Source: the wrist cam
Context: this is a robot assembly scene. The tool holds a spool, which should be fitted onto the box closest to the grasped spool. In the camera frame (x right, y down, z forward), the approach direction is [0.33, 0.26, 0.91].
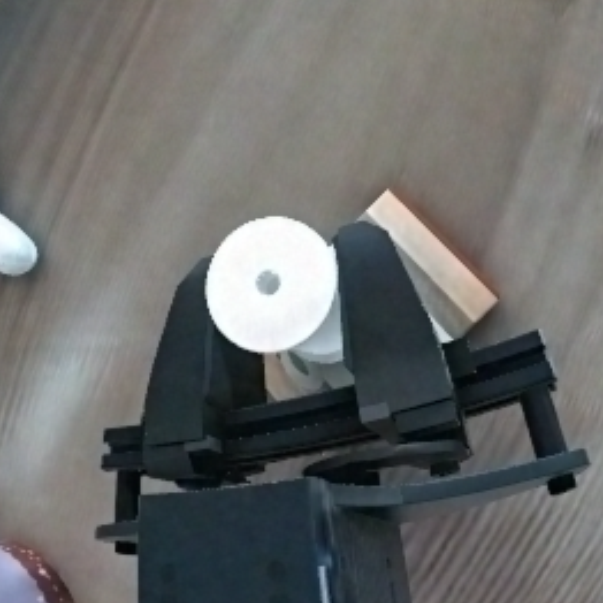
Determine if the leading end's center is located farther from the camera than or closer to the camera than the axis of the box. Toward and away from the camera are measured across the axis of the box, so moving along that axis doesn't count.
Farther

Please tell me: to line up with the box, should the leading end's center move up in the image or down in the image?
Down

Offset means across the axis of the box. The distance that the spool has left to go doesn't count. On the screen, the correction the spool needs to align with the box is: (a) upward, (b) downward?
(b) downward

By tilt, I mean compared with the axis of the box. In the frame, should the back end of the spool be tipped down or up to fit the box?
down

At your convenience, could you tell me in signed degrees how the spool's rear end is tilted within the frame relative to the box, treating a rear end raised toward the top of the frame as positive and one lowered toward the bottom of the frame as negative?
+7°

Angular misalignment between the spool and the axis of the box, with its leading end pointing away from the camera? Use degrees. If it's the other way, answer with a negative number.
3
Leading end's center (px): (326, 313)
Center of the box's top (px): (357, 324)
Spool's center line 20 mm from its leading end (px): (307, 303)
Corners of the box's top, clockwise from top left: (228, 342), (391, 184), (503, 295), (321, 457)
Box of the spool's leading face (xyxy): [279, 264, 376, 362]
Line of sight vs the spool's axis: 17°
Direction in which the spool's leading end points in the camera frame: [0.28, 0.38, 0.88]

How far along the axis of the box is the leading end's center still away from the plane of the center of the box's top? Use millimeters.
Unclear from nearly end-on: probably 0 to 16 mm. A side view would settle it.
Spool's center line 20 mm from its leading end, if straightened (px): (303, 311)
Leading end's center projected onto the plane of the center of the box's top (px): (330, 313)
